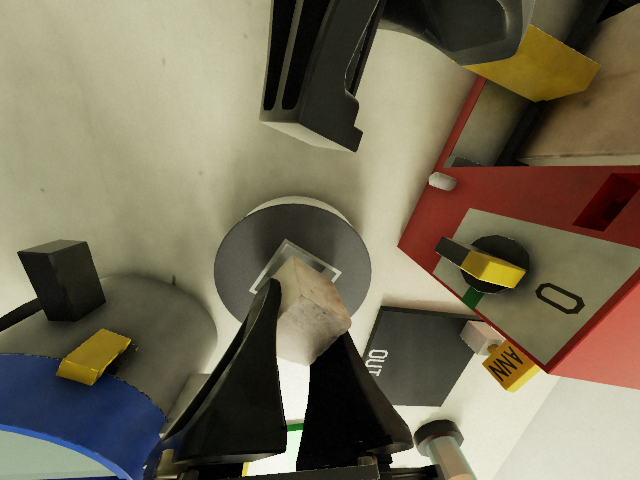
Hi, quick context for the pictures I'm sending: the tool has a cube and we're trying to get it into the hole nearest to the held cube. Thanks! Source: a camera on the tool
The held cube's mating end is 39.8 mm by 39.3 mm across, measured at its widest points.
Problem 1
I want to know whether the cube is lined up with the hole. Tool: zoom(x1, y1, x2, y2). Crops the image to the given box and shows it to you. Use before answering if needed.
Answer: zoom(220, 210, 380, 370)
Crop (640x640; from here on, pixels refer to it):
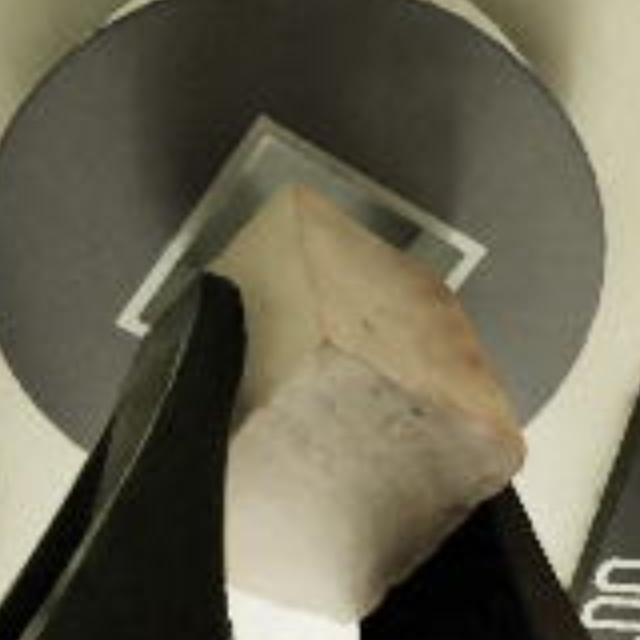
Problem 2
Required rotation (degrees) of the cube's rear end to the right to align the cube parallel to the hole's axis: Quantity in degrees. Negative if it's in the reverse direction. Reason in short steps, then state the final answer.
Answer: Leading end at x=300, y=311
30 mm back along its center line: x=325, y=442
If it were straight, that would be at x=291, y=436
The difference has a component of 34.4 px to the right
At about 7.09 px/mm, that's 34.4 / 7.09 = 4.9 mm
Its rear end leans asin(4.9 / 30) = 9° that way, so its leading end points to the left
So: -9
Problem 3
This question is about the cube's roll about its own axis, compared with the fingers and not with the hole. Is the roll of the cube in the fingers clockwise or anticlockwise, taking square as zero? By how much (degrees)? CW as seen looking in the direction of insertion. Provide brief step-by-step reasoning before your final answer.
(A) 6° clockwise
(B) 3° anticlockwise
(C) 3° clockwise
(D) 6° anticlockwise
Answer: Across its leading end, its midline runs from x=230, y=386 to x=374, y=232
Square in the fingers, that would run from x=240, y=390 to x=365, y=226
So it's rolled about 6° clockwise
So: A
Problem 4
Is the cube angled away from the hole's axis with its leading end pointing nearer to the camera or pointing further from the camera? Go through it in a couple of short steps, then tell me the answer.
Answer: If it were straight, the cube would be seen about 35° from end-on
It's seen about 38° from end-on
Its rear end leans 38 - 35 = 3° further from the camera, so its leading end points nearer to the camera
So: Nearer
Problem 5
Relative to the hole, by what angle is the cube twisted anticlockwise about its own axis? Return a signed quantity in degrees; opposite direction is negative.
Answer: -8
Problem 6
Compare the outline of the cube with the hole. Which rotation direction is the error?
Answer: Clockwise
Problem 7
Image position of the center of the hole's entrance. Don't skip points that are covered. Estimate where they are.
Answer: x=301, y=286
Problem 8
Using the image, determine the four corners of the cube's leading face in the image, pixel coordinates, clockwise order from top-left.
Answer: x=288, y=173, x=451, y=283, x=311, y=426, x=138, y=340
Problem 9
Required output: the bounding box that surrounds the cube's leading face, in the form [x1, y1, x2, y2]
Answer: [138, 173, 451, 426]
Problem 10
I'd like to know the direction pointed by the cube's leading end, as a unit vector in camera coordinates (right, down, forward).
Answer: [-0.23, -0.40, 0.89]
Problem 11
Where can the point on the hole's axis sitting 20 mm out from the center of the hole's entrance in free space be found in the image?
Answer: x=296, y=355
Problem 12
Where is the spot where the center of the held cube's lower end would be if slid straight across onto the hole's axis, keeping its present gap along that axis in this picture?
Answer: x=299, y=311
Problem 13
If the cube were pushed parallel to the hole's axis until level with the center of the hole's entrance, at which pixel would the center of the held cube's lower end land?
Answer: x=302, y=286
